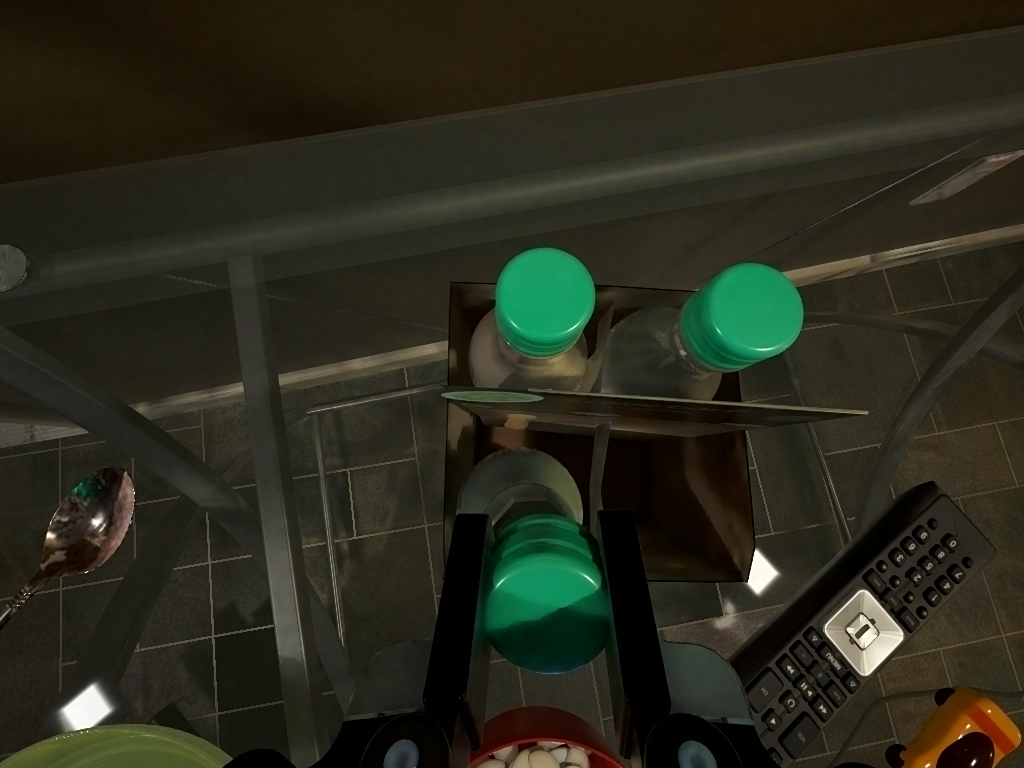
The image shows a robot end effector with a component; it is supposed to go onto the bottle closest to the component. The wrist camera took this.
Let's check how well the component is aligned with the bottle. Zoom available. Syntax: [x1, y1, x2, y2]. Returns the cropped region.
[400, 440, 620, 660]
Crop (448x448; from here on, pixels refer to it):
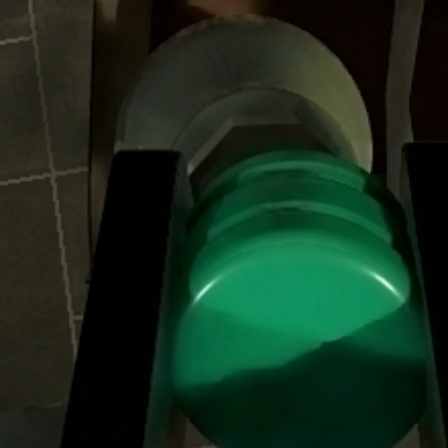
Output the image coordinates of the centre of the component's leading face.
[297, 256]
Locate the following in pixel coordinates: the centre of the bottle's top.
[271, 211]
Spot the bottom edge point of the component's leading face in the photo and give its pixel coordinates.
[299, 360]
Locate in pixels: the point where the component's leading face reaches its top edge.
[296, 147]
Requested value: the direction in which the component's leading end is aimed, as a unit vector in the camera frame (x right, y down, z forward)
[0.07, -0.20, 0.98]
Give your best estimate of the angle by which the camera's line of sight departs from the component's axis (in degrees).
33.9°
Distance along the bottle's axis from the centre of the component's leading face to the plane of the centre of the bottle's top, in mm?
Can't tell exactly when looking along the axis: roughly 0 to 12 mm. A side view would help.
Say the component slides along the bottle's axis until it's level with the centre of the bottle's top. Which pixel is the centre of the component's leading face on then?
[293, 245]
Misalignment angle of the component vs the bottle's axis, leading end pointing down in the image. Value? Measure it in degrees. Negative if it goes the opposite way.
-21.3
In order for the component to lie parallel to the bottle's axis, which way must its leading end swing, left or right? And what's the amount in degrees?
Left, 5.4°
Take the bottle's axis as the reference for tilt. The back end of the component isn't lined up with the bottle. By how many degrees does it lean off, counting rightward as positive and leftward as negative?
-5.4°
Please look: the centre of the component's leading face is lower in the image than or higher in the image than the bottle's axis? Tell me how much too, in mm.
Lower, 3.8 mm
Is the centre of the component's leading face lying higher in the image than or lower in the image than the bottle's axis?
Lower
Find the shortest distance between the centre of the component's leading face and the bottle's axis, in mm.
4.6 mm
